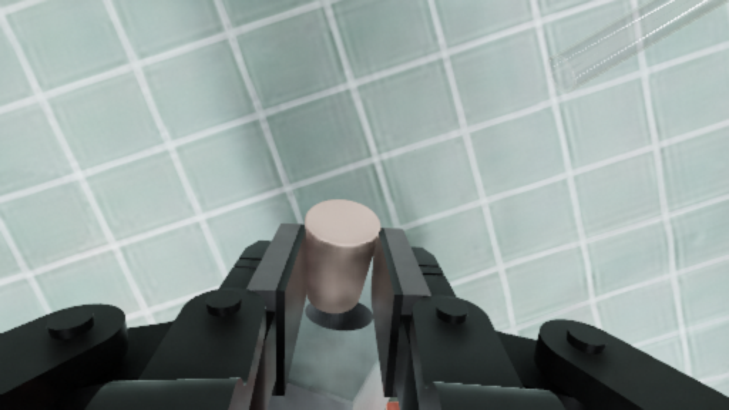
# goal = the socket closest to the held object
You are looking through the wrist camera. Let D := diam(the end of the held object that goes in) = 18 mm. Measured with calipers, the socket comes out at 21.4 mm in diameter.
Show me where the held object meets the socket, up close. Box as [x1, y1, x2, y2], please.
[190, 170, 420, 400]
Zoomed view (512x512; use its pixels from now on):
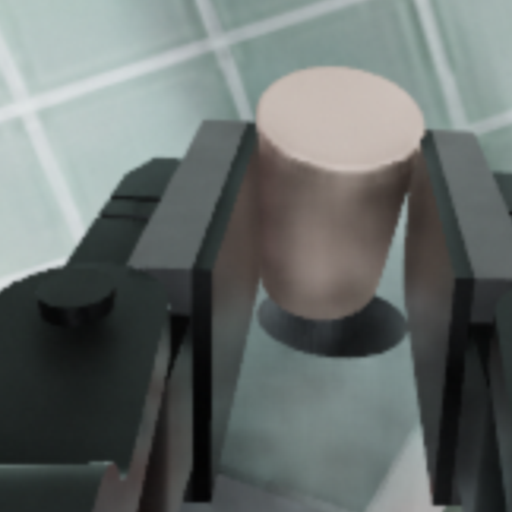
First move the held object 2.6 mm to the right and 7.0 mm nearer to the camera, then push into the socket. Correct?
Not yet. That move goes the wrong way. Tilt the held object's tail end 24° further from the camera, pivoting on its leading end. Move the held object 2.6 mm to the right and 7.0 mm further from the camera. Then push it straight in.
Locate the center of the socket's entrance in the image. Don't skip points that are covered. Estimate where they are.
[332, 318]
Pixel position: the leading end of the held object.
[319, 273]
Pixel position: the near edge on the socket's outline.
[328, 357]
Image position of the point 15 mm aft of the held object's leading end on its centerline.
[331, 190]
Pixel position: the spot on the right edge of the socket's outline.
[407, 326]
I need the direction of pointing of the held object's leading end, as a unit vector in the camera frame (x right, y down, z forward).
[-0.14, 0.81, 0.58]
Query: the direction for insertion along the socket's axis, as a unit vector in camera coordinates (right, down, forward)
[-0.13, 0.97, 0.20]
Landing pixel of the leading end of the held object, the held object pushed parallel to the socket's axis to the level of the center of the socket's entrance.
[311, 340]
